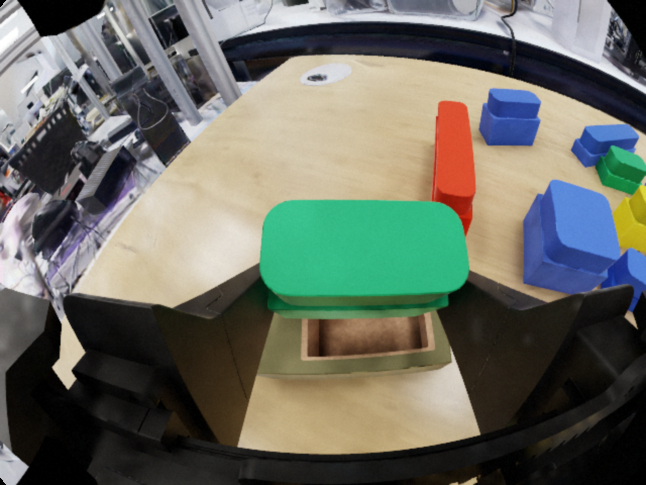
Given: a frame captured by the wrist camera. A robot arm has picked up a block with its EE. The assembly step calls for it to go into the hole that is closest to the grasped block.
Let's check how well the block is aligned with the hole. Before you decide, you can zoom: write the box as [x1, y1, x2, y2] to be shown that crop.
[220, 110, 500, 390]
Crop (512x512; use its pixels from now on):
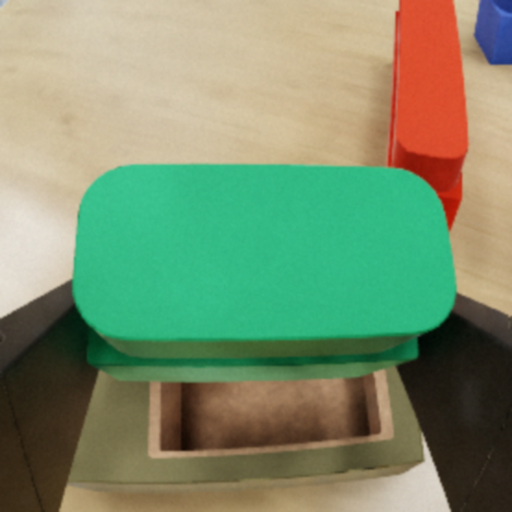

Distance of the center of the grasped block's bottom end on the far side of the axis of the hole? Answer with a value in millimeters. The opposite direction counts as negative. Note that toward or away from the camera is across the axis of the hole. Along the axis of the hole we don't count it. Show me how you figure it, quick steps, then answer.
Lower end at (240, 321), hole at (266, 389)
Gap along the axis ≈ 33.2 mm
Pushed straight in, it lands at (254, 360)
Its miss has a component of 30.7 px farther from the camera
Scale that way ≈ 2.99 px/mm
Offset = 30.7 / 2.99 = 10.3 mm
Answer: 10.3

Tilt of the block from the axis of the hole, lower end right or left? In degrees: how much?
8 degrees left

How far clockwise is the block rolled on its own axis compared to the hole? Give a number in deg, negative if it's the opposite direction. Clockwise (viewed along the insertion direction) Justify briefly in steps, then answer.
Across its lower end, its midline runs from (119, 321) to (356, 319)
Matched to the hole, that would run from (119, 325) to (356, 315)
So it's rolled about 2° clockwise
Answer: 2

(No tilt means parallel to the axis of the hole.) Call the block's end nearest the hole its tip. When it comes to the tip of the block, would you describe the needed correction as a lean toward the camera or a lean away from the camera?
Toward

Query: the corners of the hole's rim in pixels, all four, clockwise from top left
(161, 344), (366, 323), (381, 433), (159, 451)

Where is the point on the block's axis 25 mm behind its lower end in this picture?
(250, 298)

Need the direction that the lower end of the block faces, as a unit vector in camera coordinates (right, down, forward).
[0.01, 0.34, 0.94]

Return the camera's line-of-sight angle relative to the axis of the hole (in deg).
16

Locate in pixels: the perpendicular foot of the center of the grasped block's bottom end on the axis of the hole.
(254, 355)
